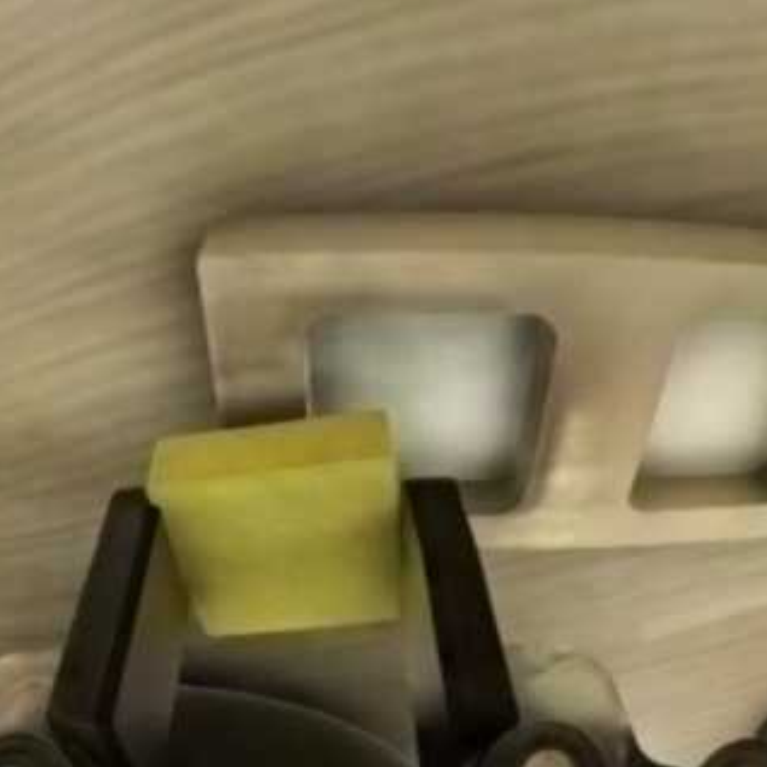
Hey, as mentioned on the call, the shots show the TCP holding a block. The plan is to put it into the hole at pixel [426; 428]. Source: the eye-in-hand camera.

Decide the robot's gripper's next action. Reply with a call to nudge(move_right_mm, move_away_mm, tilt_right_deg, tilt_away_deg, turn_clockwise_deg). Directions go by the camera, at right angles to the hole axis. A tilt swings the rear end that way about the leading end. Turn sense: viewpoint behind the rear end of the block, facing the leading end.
nudge(19.5, -8.7, -4, 1, 6)
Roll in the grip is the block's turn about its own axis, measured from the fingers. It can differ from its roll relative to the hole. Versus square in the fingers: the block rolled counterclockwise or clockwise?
counterclockwise
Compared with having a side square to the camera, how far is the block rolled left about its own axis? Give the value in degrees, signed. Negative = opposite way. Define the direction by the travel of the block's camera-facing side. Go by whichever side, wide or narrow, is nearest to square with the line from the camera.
10
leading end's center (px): [289, 506]
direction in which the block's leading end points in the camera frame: [0.05, -0.60, 0.80]
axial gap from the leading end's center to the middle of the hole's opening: 6.6 mm
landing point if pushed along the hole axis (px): [292, 475]
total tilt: 4°
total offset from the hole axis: 21.3 mm
